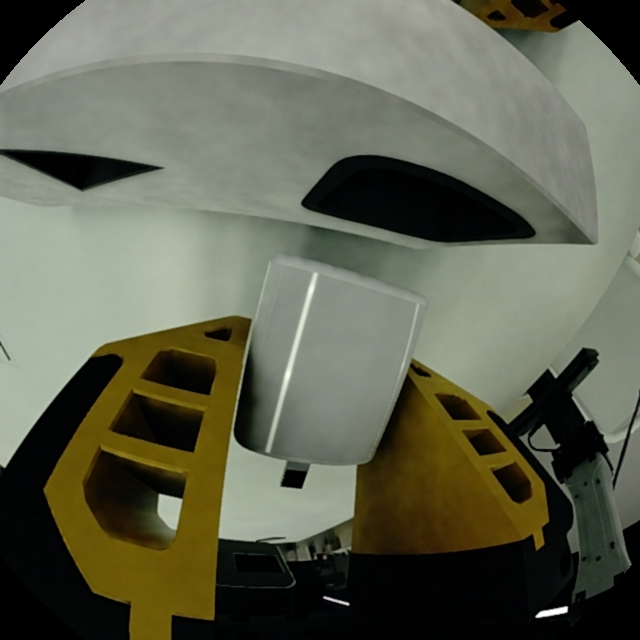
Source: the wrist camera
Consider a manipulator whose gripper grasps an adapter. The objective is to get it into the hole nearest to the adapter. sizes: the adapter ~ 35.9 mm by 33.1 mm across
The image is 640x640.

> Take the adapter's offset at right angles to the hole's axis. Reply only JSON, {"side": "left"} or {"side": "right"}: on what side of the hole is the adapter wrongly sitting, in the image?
{"side": "left"}

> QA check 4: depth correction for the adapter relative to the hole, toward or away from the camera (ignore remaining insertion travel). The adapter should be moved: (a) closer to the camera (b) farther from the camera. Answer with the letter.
a

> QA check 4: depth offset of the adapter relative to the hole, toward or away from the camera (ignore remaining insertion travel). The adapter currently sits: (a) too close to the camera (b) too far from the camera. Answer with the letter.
b

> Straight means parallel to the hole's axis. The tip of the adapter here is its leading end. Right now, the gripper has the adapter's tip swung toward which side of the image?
Right

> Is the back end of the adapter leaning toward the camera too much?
Yes

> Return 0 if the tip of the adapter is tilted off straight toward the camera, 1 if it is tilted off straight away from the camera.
1

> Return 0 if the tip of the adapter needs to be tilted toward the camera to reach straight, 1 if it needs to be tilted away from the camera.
0
